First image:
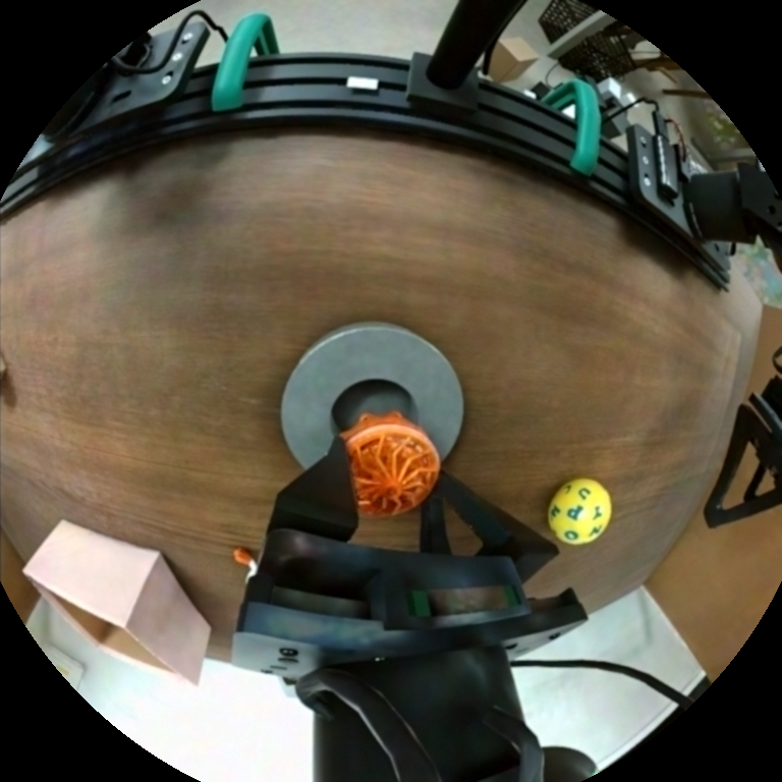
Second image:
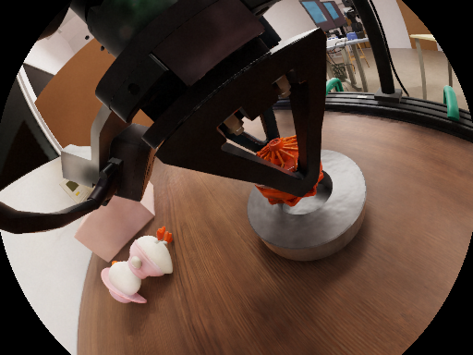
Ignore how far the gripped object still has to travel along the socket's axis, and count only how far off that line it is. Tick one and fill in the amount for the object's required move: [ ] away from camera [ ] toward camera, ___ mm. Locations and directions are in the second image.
Away from camera, 7 mm
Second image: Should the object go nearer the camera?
No
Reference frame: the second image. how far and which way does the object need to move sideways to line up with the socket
6 mm right
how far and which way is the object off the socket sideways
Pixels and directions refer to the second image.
6 mm left
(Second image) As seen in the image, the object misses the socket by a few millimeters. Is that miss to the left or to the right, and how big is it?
To the left, 6 mm
